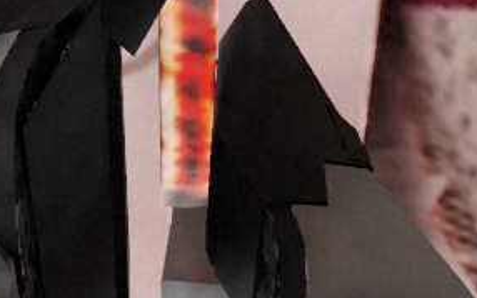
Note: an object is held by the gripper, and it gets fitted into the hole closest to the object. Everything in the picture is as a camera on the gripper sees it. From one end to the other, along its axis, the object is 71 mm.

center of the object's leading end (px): [185, 204]
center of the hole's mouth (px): [239, 232]
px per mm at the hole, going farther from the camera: 5.8
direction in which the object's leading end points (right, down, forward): [0.02, 0.70, 0.71]
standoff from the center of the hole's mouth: 8 mm
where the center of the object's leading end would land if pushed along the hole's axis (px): [185, 241]
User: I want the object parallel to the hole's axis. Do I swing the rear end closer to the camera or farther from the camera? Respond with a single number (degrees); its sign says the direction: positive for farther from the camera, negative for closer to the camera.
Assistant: -1
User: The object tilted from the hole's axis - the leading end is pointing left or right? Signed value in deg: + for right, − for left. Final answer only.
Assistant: 0
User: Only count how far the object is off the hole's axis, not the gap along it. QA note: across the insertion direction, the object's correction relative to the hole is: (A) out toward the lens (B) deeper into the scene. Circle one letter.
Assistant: B
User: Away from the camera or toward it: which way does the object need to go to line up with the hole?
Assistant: away
